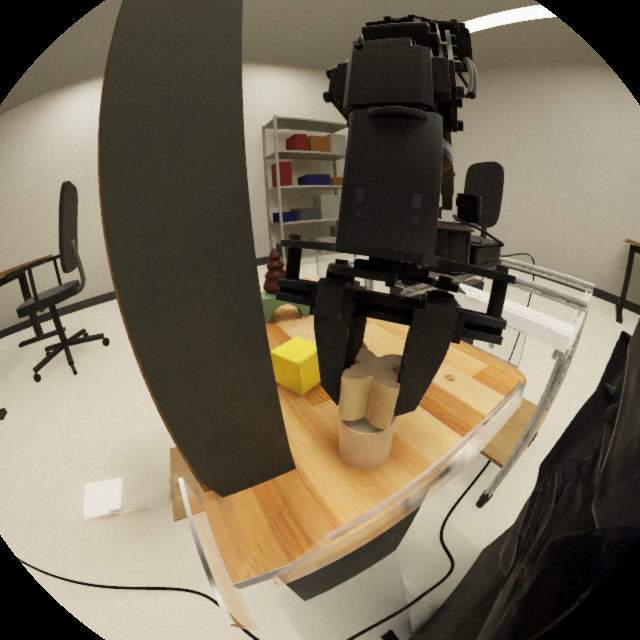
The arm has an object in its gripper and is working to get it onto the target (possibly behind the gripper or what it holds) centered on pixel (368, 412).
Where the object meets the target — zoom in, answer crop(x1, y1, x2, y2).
crop(300, 340, 430, 470)
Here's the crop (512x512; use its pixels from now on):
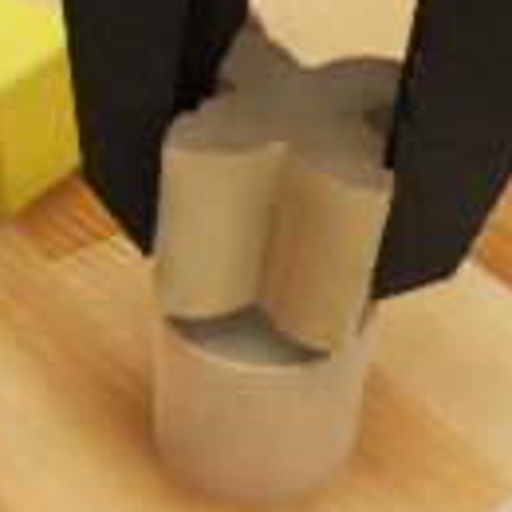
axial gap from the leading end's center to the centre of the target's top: 6 mm
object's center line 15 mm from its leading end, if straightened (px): [275, 168]
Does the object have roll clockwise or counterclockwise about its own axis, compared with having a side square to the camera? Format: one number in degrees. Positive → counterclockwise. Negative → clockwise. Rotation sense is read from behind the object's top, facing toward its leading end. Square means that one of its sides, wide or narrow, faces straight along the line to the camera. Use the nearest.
-5
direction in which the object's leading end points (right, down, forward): [-0.02, 0.89, 0.46]
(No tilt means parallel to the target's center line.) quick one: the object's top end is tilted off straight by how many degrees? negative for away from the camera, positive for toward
+3°
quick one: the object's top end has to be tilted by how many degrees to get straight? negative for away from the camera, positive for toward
-3°
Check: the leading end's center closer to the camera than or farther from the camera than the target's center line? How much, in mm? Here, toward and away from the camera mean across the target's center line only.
2 mm closer
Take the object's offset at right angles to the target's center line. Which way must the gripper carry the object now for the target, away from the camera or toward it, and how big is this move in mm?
Away from the camera, 2 mm.
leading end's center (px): [268, 263]
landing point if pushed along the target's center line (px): [265, 296]
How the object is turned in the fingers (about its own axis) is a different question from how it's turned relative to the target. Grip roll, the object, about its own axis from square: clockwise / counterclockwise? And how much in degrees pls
2 degrees counterclockwise
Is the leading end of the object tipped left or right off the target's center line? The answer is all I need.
left
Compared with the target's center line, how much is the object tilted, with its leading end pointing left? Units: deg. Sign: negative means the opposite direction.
4
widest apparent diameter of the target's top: 223 px
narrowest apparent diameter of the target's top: 154 px
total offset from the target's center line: 2 mm
